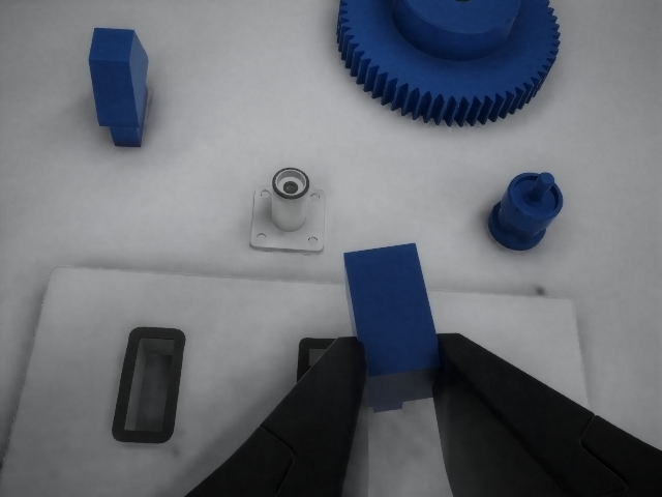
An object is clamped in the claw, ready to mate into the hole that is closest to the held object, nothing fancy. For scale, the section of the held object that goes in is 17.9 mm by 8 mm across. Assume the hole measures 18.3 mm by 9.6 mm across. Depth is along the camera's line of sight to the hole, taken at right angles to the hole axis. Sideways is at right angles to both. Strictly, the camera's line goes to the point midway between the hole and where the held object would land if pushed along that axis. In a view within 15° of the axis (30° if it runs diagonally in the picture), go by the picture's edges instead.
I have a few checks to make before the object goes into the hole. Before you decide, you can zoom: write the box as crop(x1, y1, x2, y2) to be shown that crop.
crop(270, 230, 510, 470)
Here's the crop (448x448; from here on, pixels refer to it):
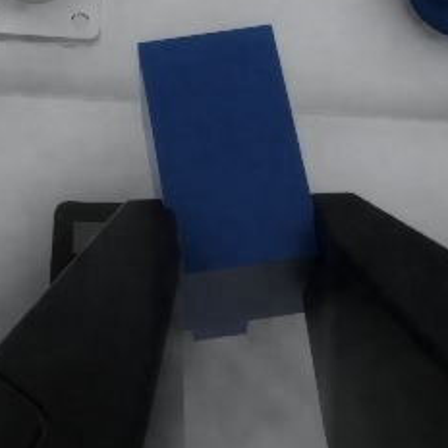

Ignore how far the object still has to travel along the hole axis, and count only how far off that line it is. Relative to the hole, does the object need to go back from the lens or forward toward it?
Forward toward the lens, 5.2 mm.

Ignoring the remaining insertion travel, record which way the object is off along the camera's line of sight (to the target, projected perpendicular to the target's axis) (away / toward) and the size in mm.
Away, 5.2 mm

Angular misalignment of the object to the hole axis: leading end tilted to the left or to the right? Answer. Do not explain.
Right

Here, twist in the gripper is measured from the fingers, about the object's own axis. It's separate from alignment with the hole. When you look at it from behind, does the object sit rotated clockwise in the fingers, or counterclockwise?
counterclockwise

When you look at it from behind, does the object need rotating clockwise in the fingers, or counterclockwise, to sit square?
clockwise

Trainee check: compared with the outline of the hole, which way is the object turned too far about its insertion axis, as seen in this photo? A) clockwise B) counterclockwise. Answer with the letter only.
B

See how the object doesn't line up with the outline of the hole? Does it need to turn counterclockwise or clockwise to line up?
clockwise

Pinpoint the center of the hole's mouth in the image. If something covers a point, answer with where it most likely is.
x=114, y=301

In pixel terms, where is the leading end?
x=217, y=249

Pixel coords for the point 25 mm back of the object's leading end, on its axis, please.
x=226, y=154

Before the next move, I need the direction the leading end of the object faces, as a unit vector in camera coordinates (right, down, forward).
[0.04, 0.47, 0.88]

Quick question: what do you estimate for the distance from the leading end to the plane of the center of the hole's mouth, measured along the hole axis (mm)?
13.3 mm

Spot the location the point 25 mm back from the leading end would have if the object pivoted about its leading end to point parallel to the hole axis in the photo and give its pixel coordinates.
x=263, y=155

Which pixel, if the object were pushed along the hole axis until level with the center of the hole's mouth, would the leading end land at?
x=198, y=288
